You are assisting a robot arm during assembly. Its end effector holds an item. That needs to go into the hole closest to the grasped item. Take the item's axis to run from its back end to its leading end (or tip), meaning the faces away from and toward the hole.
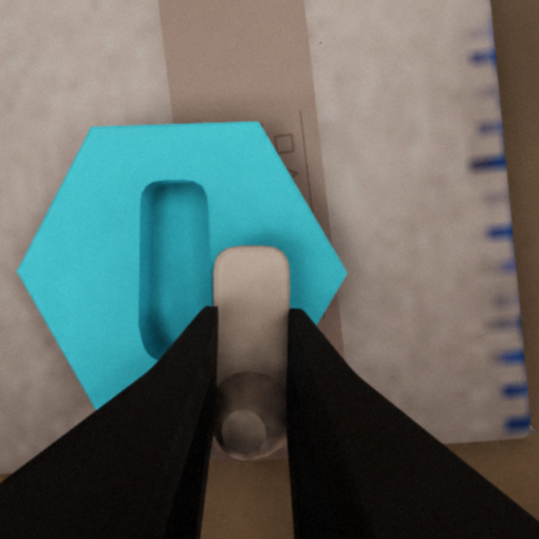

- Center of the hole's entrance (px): [174, 272]
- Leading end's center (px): [254, 344]
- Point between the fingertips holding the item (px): [252, 328]
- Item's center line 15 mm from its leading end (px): [245, 358]
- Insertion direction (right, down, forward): [0.12, -0.05, 0.99]
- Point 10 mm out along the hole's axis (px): [163, 277]
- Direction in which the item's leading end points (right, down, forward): [0.12, 0.00, 0.99]
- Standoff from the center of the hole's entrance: 9.3 mm
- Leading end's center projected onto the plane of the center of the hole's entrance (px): [258, 335]
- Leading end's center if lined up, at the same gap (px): [164, 276]
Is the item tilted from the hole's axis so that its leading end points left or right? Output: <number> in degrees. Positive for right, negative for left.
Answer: 0
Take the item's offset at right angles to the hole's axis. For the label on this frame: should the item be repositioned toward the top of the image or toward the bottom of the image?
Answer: Top
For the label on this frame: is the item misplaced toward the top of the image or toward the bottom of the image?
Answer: Bottom
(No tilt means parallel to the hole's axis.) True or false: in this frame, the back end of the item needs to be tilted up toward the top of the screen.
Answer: False
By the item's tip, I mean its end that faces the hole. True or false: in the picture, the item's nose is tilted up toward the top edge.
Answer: False
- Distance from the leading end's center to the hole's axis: 26.8 mm
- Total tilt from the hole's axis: 3 deg
